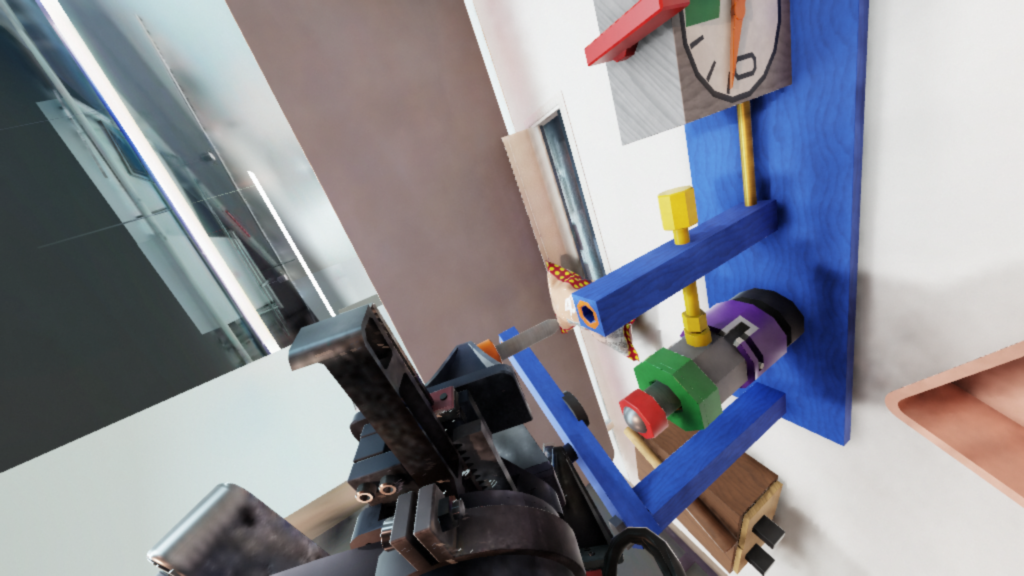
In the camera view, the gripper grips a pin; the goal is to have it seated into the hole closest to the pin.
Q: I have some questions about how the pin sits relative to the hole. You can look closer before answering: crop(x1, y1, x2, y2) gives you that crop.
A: crop(500, 240, 620, 360)
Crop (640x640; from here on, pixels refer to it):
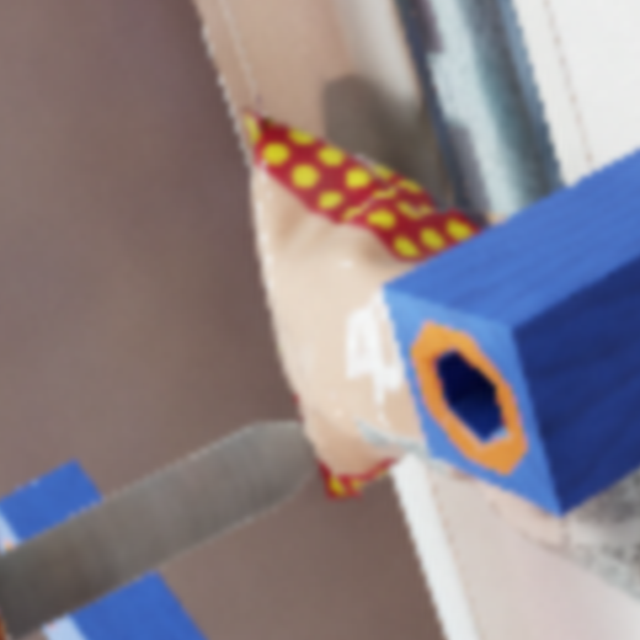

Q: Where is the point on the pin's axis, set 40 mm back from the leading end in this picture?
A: [14, 594]

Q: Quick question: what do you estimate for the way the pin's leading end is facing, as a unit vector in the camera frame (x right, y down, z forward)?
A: [0.88, -0.40, 0.27]

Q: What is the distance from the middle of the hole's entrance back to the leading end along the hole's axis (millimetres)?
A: 21 mm

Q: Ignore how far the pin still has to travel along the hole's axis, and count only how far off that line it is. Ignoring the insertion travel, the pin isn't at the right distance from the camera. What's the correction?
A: Bring it closer to the camera.

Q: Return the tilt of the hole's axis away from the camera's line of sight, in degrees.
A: 62°

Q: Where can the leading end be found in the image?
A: [304, 445]

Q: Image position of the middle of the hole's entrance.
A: [466, 397]

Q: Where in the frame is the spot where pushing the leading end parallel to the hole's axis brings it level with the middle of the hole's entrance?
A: [439, 368]

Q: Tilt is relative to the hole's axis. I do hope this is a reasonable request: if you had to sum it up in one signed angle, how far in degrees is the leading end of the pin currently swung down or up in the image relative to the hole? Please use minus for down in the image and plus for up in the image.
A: -2°

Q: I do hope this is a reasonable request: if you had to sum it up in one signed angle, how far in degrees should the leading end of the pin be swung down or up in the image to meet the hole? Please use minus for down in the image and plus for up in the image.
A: +2°
